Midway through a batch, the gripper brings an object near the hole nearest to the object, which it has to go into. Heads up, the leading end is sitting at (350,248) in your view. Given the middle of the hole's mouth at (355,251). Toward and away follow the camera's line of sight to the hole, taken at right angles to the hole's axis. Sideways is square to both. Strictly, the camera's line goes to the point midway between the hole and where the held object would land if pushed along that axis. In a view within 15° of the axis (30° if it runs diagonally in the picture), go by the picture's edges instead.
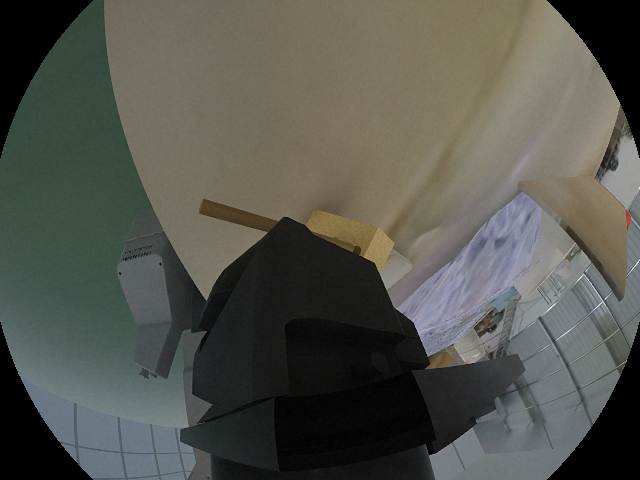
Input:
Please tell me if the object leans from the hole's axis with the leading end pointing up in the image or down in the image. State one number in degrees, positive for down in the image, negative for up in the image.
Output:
-12
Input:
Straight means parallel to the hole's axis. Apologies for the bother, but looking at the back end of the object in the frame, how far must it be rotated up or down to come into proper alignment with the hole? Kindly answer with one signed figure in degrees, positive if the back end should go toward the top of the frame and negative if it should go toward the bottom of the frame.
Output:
+12°
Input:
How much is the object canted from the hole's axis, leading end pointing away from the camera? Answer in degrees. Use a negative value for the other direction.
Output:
-1
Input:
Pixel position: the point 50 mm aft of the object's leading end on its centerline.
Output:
(286,230)
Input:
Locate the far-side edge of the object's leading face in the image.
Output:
(347,246)
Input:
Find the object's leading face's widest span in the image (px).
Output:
10 px
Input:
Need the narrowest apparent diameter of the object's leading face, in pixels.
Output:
8 px
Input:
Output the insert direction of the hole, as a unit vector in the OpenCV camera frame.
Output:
[0.64, 0.39, 0.67]
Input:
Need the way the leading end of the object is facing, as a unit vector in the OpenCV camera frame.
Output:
[0.75, 0.21, 0.63]
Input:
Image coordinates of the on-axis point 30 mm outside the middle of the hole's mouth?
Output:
(328,232)
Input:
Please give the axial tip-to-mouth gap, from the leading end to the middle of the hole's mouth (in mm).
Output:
3.5 mm
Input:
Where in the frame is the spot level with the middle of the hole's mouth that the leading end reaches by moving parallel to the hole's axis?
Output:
(353,250)
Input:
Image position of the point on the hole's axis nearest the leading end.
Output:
(353,249)
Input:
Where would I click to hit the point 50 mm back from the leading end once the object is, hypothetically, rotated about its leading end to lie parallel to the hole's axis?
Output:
(297,213)
